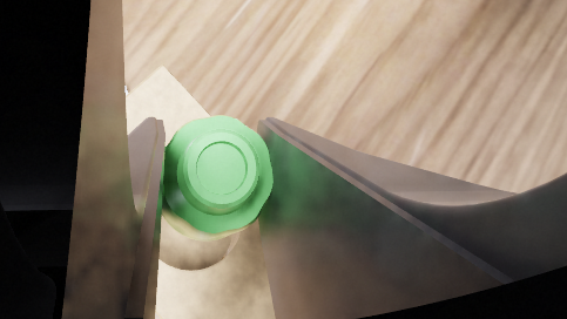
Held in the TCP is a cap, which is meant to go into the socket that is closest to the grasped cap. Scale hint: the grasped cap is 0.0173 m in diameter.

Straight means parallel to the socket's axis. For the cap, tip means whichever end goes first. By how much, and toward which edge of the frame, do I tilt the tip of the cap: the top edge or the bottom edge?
5° toward the bottom edge

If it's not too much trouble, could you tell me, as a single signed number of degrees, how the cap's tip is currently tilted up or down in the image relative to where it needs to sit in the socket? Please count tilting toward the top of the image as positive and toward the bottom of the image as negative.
+5°

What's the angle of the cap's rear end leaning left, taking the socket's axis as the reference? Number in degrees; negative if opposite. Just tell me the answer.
1
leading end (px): [206, 185]
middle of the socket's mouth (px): [191, 214]
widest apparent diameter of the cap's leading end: 108 px
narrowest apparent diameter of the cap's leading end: 102 px
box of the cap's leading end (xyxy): [154, 133, 257, 241]
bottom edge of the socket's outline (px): [190, 270]
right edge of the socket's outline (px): [243, 215]
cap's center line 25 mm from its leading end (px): [220, 169]

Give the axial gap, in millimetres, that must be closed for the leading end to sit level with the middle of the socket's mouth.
Hard to tell from nearly end-on: roughly 20 to 38 mm. A look from the side would help.
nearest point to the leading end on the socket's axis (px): [207, 186]
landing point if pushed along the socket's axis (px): [190, 213]
